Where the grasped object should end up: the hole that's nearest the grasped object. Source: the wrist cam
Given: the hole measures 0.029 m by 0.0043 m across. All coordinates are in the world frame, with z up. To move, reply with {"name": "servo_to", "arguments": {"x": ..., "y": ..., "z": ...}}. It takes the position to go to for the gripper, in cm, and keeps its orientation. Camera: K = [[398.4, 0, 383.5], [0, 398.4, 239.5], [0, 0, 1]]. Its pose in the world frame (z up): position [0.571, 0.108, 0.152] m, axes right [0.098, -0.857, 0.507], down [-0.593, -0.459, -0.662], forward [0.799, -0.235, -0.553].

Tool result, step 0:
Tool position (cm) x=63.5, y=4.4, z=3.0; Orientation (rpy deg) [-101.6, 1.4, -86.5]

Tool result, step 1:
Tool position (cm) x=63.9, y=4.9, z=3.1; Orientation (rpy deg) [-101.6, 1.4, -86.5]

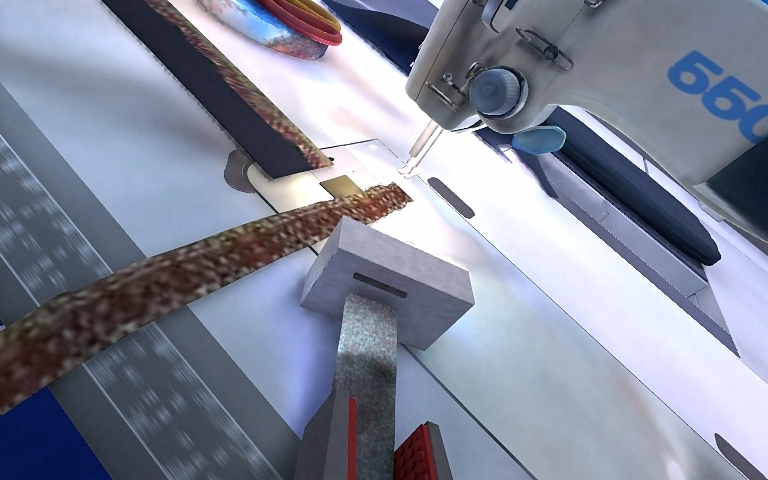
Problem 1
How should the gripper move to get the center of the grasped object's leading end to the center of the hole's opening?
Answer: {"name": "servo_to", "arguments": {"x": 64.4, "y": 4.9, "z": 3.8}}
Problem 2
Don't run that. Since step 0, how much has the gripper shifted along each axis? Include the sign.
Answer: x=0.4, y=0.5, z=0.1
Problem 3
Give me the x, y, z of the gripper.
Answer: x=63.9, y=4.9, z=3.1
